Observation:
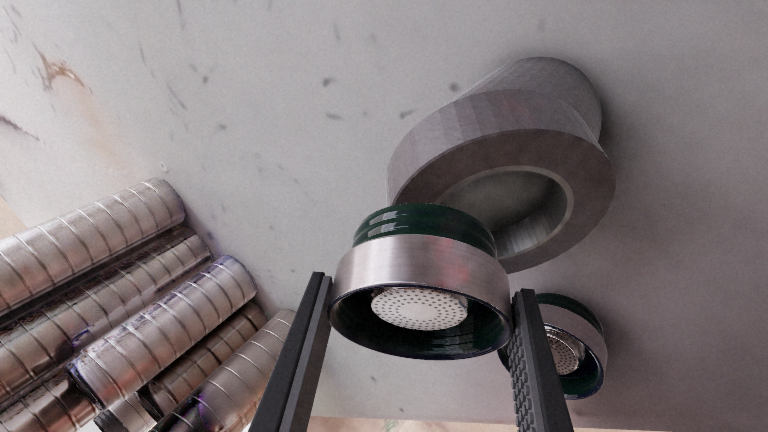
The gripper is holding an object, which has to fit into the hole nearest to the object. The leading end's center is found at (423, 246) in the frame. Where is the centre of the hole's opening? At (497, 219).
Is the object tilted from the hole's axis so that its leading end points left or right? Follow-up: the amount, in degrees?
10.0 deg right
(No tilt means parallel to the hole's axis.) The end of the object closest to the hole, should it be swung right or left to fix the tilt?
It should be swung left.
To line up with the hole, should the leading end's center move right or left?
Right
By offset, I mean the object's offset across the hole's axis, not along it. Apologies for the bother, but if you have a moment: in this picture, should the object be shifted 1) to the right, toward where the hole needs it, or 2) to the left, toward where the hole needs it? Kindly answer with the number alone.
1
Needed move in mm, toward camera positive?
-12.0 mm
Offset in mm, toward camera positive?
12.0 mm
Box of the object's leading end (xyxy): [354, 202, 494, 280]
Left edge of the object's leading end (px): (358, 250)
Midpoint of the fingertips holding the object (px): (420, 278)
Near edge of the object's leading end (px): (406, 202)
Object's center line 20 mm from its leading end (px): (420, 288)
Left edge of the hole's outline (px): (432, 233)
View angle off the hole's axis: 52.4 deg
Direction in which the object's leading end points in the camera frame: [0.12, -0.79, 0.61]
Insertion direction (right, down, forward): [-0.04, -0.75, 0.66]
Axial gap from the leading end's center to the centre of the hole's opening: 15.1 mm
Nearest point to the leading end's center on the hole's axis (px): (506, 246)
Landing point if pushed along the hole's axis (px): (419, 219)
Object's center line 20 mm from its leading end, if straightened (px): (428, 287)
